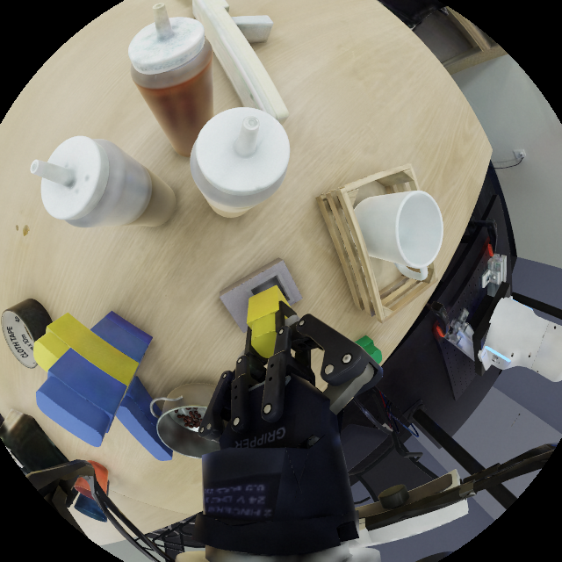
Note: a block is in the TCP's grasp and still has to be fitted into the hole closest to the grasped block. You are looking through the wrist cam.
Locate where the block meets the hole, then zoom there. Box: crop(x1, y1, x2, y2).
crop(220, 240, 350, 370)
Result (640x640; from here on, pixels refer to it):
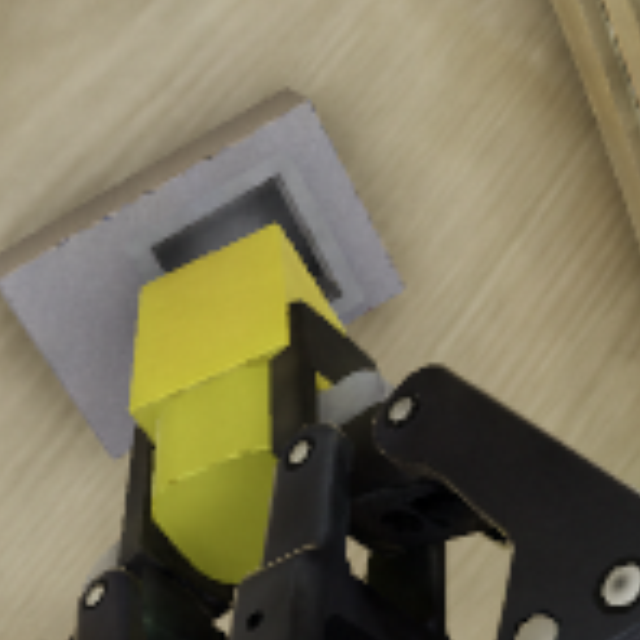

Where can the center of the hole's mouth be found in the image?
(248, 272)

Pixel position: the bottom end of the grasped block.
(244, 311)

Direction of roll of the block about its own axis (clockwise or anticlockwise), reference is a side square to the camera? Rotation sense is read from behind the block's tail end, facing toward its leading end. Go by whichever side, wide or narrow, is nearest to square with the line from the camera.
anticlockwise

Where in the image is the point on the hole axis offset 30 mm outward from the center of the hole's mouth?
(281, 318)

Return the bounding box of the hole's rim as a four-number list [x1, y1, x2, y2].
[147, 172, 344, 368]

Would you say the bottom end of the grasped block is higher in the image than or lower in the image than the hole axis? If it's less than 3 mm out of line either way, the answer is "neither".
neither

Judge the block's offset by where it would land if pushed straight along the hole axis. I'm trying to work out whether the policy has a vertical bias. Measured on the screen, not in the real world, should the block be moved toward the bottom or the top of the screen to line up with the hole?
Top

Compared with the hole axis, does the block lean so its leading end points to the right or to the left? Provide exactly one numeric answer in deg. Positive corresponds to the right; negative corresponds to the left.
11

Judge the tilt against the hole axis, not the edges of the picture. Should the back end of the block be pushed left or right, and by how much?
Right, 11°

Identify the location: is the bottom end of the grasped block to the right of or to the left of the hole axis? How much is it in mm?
4.8 mm left

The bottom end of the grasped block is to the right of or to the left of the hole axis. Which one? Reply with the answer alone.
left

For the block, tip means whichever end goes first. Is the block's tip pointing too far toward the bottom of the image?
No

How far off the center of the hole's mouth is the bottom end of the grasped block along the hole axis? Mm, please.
Unclear at this size: probably 14 to 39 mm. A closer look would settle it.

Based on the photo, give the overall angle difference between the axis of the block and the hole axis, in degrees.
19
